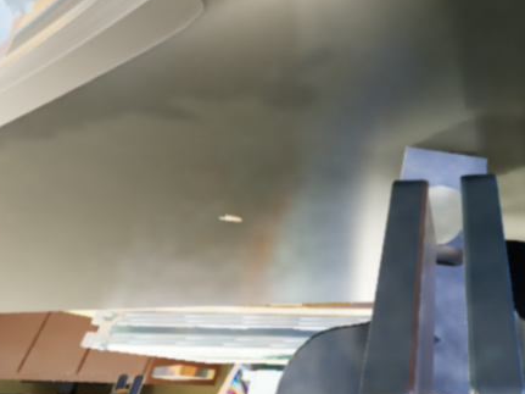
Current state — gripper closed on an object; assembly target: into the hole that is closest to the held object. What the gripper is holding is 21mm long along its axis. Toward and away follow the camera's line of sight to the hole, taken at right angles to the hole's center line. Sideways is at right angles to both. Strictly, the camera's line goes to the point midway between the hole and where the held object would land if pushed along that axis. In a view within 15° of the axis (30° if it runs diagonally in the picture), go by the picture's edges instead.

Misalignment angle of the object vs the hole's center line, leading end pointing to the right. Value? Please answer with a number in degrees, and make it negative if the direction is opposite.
7
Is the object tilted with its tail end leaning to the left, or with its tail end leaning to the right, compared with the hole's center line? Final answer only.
Left
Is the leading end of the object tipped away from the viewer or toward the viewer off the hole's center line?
Toward
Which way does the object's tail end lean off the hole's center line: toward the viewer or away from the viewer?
Away
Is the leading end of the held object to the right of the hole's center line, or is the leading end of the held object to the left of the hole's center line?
Left
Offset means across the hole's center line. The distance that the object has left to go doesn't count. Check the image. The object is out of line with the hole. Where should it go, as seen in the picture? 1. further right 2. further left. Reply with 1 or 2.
1
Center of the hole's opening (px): (438, 254)
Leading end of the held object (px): (435, 242)
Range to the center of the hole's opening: 9.6 cm
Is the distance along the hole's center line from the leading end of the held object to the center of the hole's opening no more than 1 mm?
No
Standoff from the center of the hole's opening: 7.7 mm
